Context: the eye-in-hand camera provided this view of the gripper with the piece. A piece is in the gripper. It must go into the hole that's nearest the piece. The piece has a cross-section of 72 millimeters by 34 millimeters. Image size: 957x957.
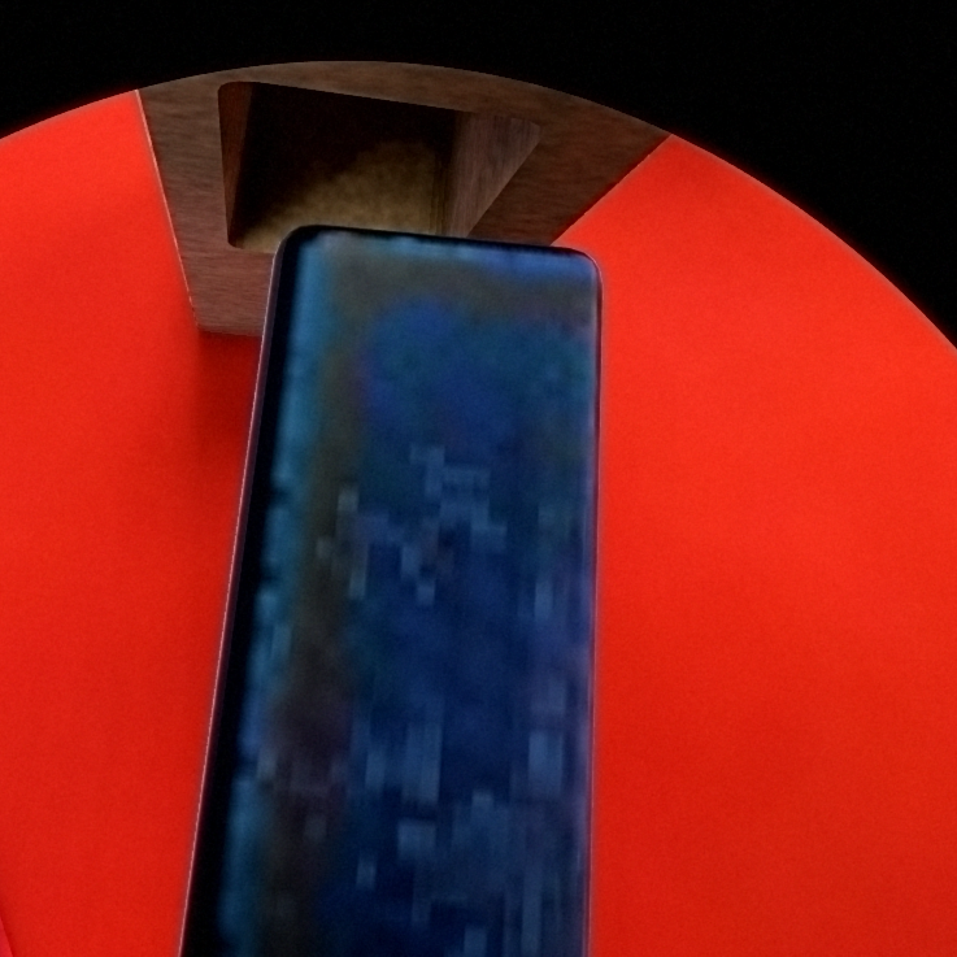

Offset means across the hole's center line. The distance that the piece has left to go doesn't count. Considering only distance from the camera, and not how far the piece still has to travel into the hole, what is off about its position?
It is too close to the camera

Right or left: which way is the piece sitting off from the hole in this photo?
right
